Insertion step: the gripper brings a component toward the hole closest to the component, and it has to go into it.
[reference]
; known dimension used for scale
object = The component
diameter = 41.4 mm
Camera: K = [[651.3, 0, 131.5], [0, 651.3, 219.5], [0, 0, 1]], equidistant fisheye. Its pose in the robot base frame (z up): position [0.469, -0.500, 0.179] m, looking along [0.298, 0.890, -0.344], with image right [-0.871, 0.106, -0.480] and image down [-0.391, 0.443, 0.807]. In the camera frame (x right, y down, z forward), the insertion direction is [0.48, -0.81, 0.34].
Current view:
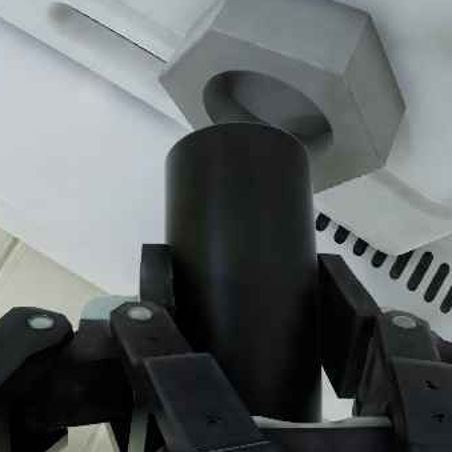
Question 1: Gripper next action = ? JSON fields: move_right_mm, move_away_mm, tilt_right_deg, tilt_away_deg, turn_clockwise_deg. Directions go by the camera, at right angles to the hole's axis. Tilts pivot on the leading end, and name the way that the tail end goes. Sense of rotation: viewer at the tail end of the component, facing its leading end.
{"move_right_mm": 2.2, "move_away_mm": 6.8, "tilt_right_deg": -25, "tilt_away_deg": 7, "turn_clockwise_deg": 0}

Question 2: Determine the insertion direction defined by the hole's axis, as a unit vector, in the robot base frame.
[0.00, 0.00, -1.00]

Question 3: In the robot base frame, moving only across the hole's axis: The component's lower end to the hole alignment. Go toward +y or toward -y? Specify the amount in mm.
+y, 7 mm

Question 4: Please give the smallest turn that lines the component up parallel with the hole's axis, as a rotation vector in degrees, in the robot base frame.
[-1, 26, 0]

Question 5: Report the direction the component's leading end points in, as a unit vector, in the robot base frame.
[0.44, 0.02, -0.90]

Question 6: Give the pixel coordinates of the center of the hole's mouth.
(266, 121)

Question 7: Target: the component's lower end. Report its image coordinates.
(237, 161)

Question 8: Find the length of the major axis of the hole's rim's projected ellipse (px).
142 px

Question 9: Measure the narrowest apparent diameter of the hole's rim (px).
79 px

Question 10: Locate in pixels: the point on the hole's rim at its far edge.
(249, 153)

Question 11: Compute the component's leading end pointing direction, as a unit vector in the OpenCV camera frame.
[0.05, -0.89, 0.46]

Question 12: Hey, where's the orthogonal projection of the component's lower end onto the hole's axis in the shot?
(238, 175)

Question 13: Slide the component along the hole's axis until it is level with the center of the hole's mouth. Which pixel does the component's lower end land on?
(266, 106)
